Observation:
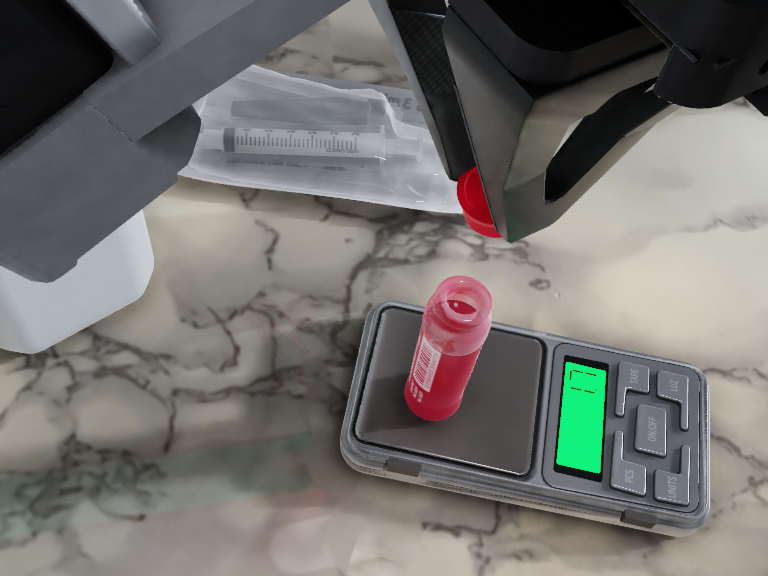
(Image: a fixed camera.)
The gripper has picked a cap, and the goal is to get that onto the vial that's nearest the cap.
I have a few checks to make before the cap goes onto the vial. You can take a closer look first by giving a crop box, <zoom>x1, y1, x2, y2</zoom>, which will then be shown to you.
<zoom>390, 140, 590, 340</zoom>
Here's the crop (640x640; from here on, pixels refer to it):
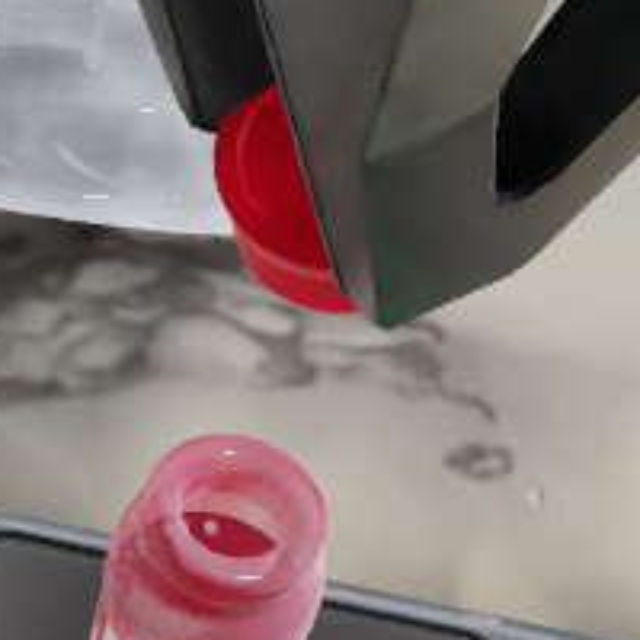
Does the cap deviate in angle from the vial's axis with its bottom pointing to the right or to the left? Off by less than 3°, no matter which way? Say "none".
Right
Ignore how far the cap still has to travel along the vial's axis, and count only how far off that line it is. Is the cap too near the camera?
No
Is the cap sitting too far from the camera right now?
Yes
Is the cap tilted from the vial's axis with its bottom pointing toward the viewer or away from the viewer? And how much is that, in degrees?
Away, 10°
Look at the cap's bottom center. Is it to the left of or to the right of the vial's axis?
Right
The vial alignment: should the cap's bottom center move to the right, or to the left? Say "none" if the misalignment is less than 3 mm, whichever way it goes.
none
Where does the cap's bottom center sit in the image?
(343, 218)
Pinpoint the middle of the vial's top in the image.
(235, 506)
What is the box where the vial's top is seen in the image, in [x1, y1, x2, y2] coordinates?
[143, 429, 329, 587]
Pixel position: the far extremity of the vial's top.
(260, 433)
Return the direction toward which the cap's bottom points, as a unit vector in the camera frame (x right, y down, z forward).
[0.12, 0.43, 0.90]
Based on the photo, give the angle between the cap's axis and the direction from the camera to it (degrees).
31°
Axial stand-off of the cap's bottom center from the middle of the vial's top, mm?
35.3 mm
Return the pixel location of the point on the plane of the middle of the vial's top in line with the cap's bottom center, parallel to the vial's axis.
(258, 476)
